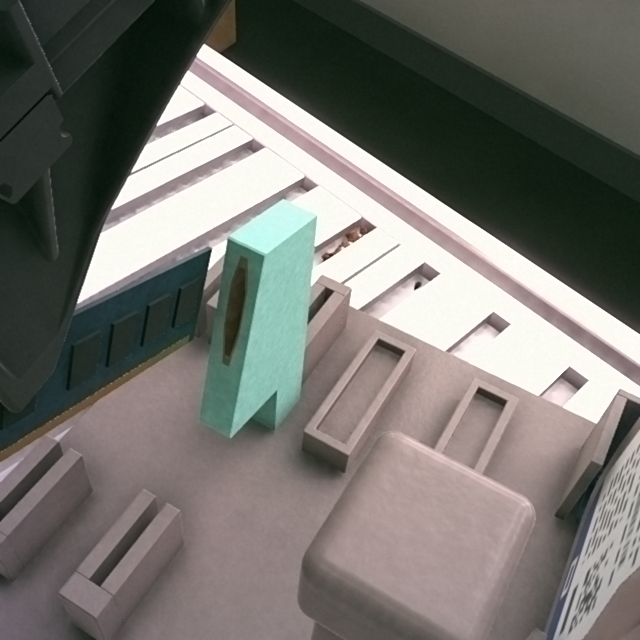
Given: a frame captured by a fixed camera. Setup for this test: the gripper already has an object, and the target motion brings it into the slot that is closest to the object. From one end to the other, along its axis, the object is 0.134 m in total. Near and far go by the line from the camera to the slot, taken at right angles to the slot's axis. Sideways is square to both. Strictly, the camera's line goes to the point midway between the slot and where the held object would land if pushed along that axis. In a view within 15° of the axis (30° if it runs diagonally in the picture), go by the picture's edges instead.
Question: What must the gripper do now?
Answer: Swing the object's rear end 4 degrees toward the bottom of the picture and 5 degrees to the far side, pivoting on its leading end. Shift the object 10.0 mm toward the bottom of the picture and 3.1 mm to the near side. Then guide it straight in.
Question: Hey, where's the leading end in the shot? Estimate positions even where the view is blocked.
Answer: (200, 294)
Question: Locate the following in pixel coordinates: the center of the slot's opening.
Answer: (234, 313)
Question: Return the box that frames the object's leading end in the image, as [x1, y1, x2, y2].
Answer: [189, 246, 212, 339]
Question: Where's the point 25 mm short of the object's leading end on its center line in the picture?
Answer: (143, 327)
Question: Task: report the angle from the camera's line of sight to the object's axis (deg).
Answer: 41
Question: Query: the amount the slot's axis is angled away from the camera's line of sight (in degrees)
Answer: 45
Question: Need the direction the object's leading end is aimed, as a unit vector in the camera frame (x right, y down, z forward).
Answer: [0.45, -0.36, 0.82]
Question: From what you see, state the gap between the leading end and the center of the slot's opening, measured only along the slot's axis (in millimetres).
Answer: 2.5
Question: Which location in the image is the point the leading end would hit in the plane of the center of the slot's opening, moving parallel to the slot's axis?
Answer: (205, 290)
